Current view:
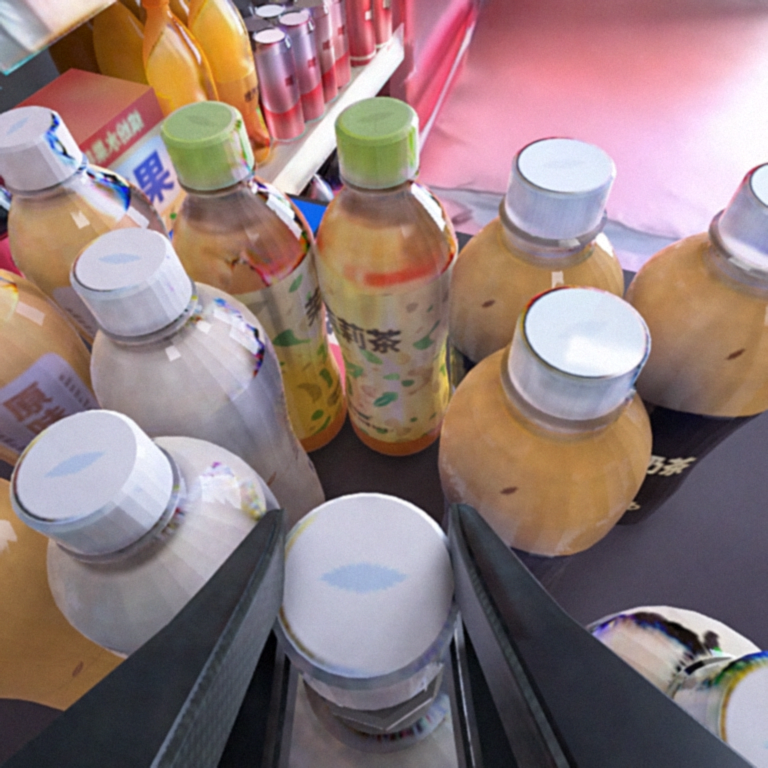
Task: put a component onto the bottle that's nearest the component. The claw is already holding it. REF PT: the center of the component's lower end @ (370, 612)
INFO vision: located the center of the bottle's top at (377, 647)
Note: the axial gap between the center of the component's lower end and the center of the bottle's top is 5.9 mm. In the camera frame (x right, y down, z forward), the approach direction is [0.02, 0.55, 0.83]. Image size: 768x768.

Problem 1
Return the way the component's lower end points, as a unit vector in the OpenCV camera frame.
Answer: [0.04, 0.63, 0.78]
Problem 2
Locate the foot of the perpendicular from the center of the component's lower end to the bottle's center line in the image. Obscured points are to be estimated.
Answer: (375, 642)
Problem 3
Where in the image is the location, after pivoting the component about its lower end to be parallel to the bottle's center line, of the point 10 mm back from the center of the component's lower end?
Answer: (367, 600)
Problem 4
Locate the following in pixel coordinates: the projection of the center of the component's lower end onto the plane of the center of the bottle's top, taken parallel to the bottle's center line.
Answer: (371, 618)
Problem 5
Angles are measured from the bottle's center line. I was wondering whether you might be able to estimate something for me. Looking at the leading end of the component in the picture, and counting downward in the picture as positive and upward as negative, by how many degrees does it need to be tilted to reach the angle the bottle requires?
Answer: -5.1°
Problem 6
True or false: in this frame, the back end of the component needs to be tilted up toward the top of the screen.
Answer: False
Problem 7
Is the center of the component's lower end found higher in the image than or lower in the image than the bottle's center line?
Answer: higher
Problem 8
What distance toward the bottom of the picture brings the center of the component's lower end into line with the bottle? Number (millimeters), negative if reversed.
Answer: +5
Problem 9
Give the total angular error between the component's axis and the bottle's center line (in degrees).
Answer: 5.2
